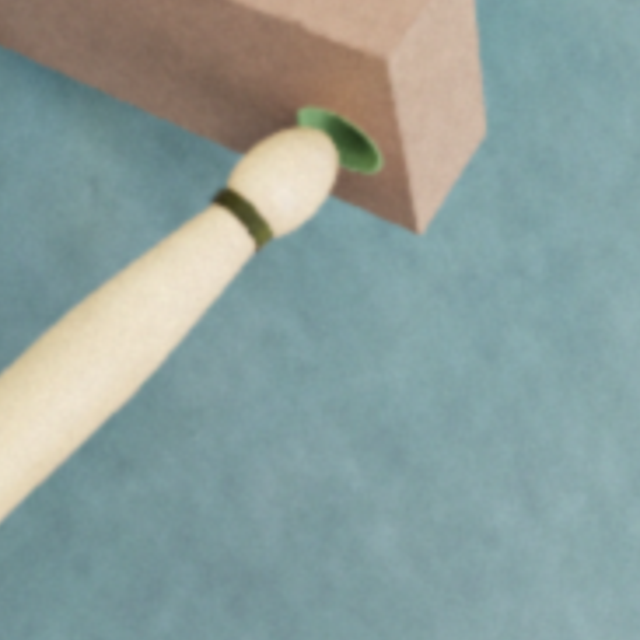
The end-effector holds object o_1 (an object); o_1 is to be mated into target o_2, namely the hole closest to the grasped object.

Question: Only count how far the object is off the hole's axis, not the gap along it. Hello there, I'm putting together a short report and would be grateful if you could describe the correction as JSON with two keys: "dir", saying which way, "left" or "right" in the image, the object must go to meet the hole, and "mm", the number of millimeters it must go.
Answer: {"dir": "right", "mm": 1.7}

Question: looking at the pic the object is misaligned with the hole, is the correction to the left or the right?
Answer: to the right

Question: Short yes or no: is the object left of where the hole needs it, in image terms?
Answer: Yes

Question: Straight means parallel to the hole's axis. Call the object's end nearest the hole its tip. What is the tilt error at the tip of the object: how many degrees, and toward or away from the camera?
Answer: 5° toward the camera

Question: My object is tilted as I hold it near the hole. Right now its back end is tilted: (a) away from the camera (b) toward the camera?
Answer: a

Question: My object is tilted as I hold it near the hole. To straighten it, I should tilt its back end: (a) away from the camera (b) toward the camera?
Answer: b

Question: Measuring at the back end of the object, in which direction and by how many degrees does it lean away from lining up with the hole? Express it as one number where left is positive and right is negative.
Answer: +11°

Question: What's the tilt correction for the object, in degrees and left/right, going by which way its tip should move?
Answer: 11° left
